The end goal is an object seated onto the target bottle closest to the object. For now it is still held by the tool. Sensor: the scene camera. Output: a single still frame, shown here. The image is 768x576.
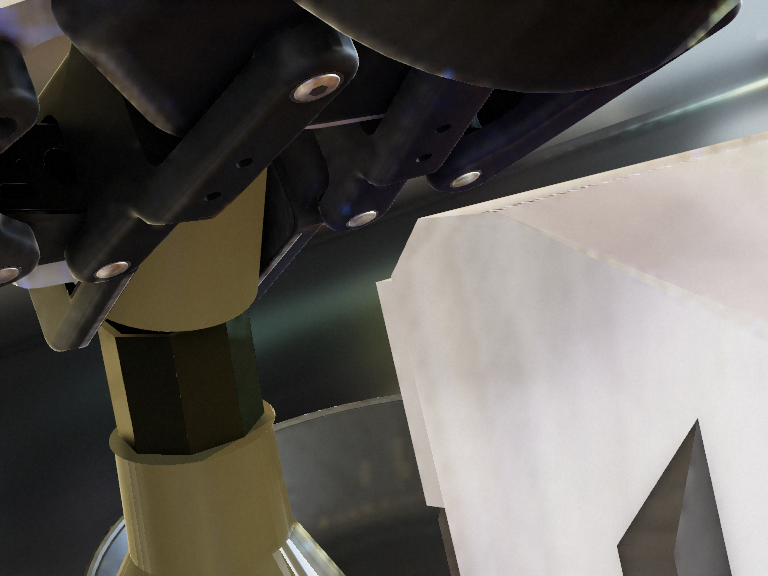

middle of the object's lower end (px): [167, 284]
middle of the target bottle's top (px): [171, 310]
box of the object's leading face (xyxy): [75, 239, 257, 333]
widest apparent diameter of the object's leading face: 183 px
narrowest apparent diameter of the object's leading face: 94 px
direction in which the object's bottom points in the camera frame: [-0.11, 0.85, 0.51]
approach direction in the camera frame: [0.12, 0.94, 0.33]
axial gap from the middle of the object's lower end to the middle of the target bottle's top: 4.6 mm
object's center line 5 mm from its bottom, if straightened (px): [162, 257]
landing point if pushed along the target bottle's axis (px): [171, 308]
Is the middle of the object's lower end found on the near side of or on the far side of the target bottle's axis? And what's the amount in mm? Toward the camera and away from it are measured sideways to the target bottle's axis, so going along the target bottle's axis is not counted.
far side, 0.8 mm
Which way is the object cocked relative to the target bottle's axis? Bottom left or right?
left
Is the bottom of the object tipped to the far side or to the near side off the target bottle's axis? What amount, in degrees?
far side, 14°
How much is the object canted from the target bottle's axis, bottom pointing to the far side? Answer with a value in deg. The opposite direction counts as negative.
14
